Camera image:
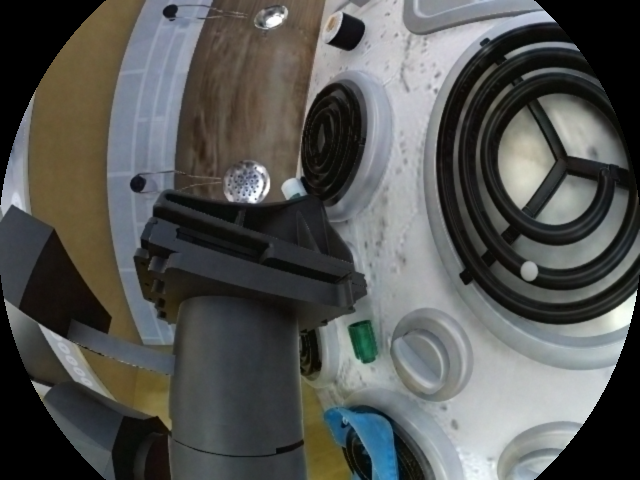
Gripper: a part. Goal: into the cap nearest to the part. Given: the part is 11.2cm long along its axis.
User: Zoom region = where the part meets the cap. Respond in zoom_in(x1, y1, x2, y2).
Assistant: zoom_in(300, 260, 400, 360)
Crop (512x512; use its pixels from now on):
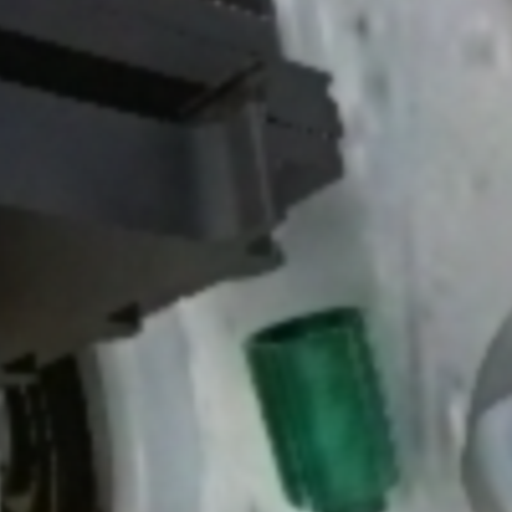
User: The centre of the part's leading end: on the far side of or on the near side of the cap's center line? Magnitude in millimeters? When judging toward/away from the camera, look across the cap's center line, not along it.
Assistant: Unclear from this view: somewhere between 0.0 mm and 15.0 mm to the far side. I'd look again from closer, or from another side.
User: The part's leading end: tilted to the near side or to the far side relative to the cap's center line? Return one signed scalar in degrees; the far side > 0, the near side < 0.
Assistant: -8
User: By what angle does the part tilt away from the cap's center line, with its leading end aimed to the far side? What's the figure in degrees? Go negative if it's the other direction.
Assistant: -8
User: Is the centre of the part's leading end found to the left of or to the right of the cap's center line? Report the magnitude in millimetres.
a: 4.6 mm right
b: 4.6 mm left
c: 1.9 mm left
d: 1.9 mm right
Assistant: c
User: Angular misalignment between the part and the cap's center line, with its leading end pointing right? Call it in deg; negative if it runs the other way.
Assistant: 12
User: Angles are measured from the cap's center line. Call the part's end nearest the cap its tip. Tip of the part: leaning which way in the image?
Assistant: Right
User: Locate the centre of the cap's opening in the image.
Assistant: (304, 325)
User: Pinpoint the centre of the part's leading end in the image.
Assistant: (275, 269)
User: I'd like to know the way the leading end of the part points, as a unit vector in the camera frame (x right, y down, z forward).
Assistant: [0.41, 0.84, -0.36]
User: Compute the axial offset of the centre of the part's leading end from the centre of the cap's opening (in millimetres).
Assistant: 7.8
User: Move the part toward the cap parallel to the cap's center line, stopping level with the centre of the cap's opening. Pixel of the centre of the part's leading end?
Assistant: (289, 325)
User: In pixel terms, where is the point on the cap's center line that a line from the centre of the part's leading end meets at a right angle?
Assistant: (290, 268)
